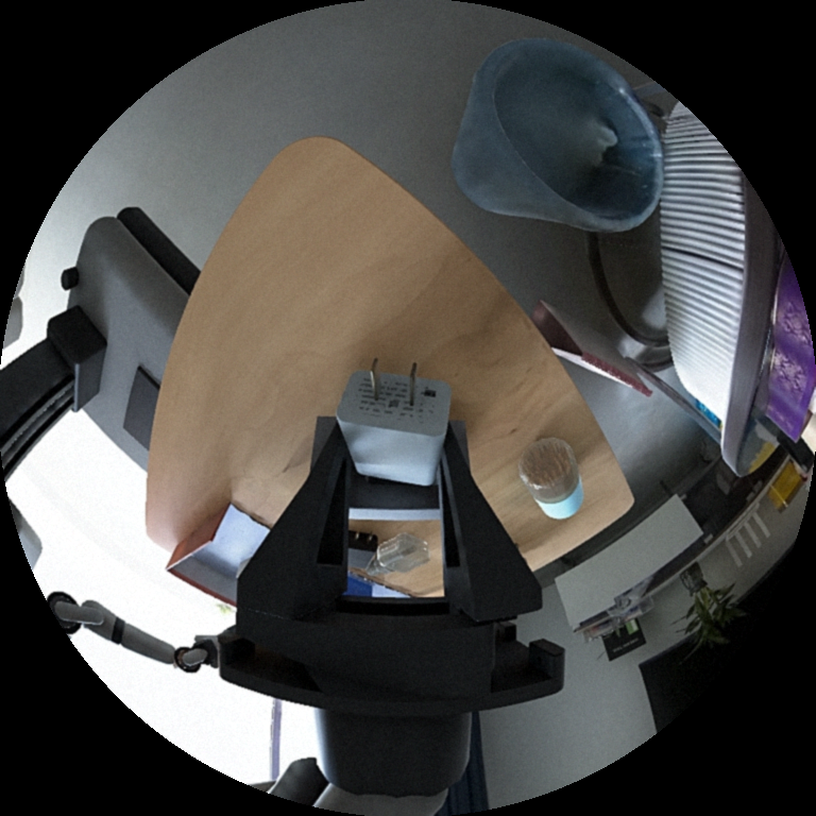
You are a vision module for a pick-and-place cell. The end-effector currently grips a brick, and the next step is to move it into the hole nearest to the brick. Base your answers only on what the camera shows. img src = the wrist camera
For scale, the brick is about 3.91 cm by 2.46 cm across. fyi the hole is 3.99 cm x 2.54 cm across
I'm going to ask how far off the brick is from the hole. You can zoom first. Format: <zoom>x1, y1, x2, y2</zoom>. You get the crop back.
<zoom>310, 330, 480, 500</zoom>
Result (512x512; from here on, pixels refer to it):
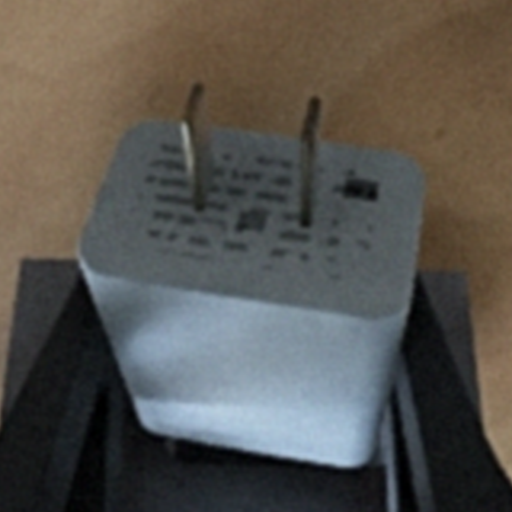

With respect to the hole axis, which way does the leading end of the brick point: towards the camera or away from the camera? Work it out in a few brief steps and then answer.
Leading end at x=265, y=384
50 mm back along its center line: x=253, y=197
If it were straight, that would be at x=291, y=231
The difference has a component of 28.2 px away from the camera
At about 7.46 px/mm, that's 28.2 / 7.46 = 3.8 mm
Its back end leans asin(3.8 / 50) = 4° that way, so its leading end points towards the camera
Answer: Towards

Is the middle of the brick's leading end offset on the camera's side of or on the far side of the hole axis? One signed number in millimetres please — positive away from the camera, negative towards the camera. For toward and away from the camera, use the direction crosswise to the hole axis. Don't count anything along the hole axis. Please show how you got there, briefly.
Leading end at x=265, y=384, hole at x=283, y=394
Gap along the axis ≈ 5.5 mm
Pushed straight in, it lands at x=263, y=395
Its miss has a component of 5.0 px towards the camera
Scale that way ≈ 5.47 px/mm
Offset = 5.0 / 5.47 = 0.9 mm
Answer: -0.9

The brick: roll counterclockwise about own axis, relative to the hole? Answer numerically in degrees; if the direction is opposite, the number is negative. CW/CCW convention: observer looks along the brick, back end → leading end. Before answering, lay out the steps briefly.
Across its leading end, its midline runs from x=152, y=364 to x=382, y=403
Matched to the hole, that would run from x=148, y=385 to x=383, y=382
So it's rolled about 11° clockwise
Answer: -11

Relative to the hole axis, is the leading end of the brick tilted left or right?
Right

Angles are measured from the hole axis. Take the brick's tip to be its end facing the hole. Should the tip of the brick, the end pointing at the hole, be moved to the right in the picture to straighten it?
No

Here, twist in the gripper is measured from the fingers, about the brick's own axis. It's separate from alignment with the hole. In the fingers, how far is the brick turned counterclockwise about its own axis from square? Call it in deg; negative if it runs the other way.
-11
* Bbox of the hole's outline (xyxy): [163, 323, 402, 465]
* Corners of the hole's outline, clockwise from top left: x=169, y=323, x=393, y=329, x=402, y=465, x=163, y=463
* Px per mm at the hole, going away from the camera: 5.5
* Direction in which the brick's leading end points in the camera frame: [0.00, 0.58, 0.81]
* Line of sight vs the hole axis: 20°
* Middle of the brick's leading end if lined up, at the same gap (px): x=285, y=383
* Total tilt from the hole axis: 7°
